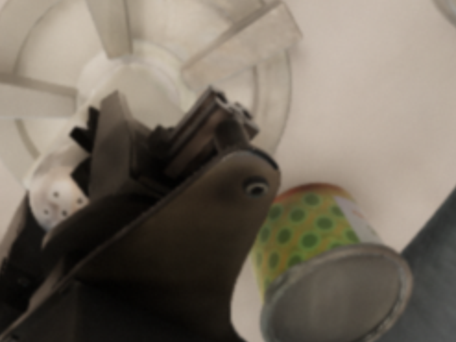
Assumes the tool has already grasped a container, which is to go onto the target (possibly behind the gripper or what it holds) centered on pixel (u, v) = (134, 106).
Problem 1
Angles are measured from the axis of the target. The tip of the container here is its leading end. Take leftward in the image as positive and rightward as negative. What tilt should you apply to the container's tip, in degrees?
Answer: 12.1°
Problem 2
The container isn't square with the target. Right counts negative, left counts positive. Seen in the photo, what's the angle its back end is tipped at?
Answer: 12.1°
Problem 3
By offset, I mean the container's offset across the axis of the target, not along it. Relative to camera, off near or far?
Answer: Far
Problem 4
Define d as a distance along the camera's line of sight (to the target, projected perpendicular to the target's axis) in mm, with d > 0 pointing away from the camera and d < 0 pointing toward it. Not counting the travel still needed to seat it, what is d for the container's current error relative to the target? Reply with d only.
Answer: 2
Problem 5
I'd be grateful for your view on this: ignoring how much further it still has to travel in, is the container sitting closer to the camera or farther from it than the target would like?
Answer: farther
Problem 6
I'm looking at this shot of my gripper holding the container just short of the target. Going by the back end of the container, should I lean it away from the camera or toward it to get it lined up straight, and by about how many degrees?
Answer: Away from the camera, 6.5°
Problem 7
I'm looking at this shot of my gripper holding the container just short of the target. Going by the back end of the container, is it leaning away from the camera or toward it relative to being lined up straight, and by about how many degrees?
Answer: Toward the camera, 6.5°
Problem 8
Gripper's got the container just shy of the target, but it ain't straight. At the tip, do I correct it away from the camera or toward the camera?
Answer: Toward
